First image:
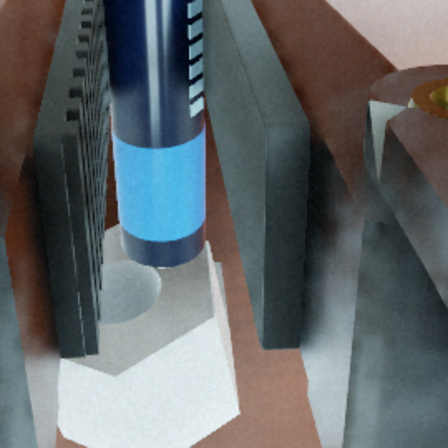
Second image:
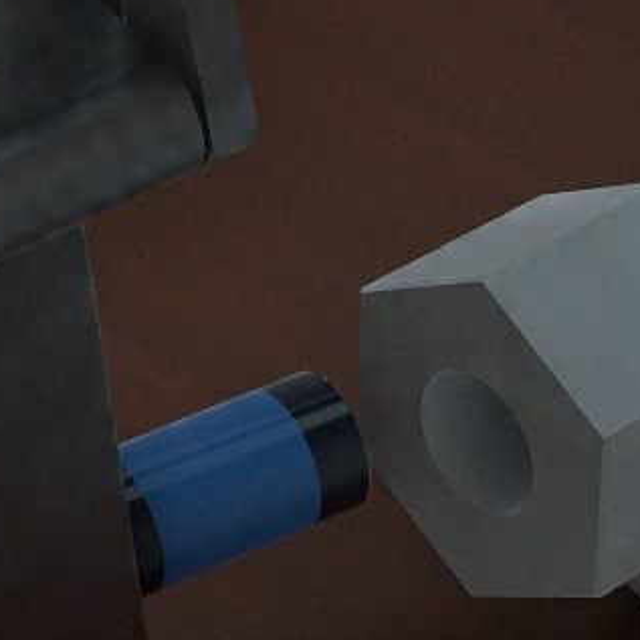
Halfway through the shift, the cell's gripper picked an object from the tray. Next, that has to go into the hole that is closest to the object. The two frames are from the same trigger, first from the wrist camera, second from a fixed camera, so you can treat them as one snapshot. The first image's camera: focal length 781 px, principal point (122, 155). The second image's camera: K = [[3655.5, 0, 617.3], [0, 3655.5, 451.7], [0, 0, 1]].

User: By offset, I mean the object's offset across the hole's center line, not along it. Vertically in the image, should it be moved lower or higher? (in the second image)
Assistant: Lower
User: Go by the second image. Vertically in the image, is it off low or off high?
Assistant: High
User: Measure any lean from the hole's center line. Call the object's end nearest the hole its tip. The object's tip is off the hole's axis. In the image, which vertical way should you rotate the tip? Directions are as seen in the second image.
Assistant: Up
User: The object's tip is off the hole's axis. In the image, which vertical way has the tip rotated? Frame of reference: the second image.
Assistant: Down
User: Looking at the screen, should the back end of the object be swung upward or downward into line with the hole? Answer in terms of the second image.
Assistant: downward
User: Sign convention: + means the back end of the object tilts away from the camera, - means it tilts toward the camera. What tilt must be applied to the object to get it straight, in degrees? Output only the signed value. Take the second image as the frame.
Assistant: -8
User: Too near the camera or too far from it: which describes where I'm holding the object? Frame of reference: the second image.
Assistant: Too far from it.
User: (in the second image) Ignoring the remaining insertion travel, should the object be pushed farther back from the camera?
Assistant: No.
